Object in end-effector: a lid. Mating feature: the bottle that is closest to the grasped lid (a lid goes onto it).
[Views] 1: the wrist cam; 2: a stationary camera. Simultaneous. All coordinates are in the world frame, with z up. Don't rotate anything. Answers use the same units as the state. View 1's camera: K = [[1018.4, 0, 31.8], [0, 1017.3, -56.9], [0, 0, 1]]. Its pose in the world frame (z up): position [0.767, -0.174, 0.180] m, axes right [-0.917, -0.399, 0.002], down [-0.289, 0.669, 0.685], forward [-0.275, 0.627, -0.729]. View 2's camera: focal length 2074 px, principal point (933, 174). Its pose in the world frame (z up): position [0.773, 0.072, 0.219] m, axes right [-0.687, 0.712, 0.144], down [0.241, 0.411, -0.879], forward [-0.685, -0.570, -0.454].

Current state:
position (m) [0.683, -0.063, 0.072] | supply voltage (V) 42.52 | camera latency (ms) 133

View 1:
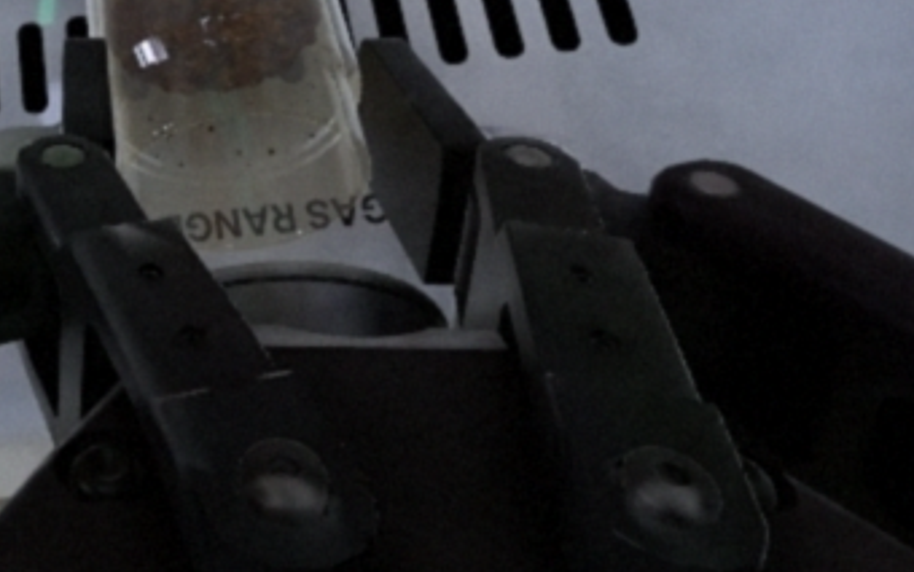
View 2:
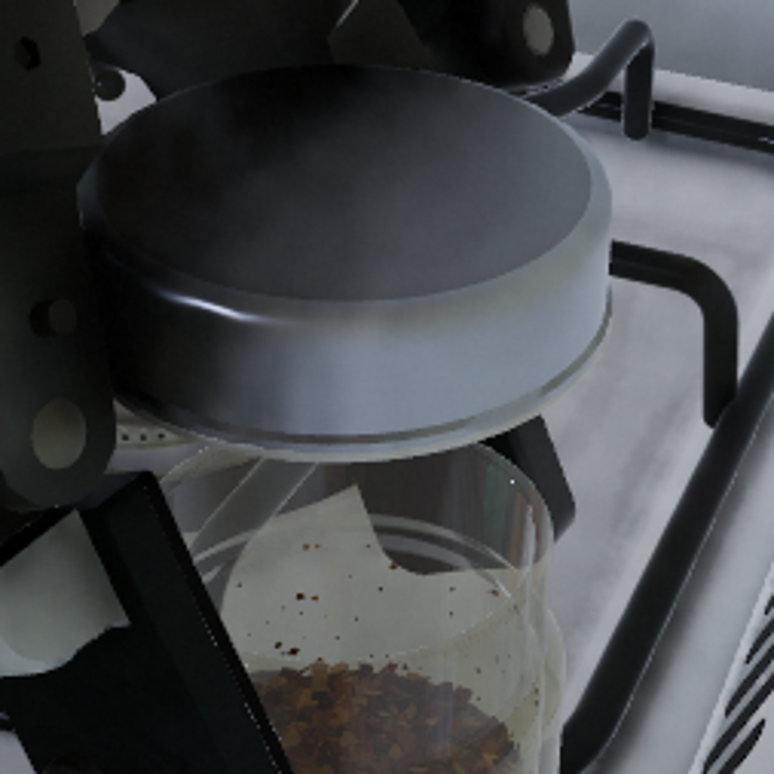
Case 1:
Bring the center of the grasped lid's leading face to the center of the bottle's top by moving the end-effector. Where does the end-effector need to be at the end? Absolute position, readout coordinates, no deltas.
[0.683, -0.063, 0.047]

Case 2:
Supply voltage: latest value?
42.52 V

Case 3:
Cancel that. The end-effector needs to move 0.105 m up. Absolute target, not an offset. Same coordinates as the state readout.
[0.683, -0.063, 0.177]
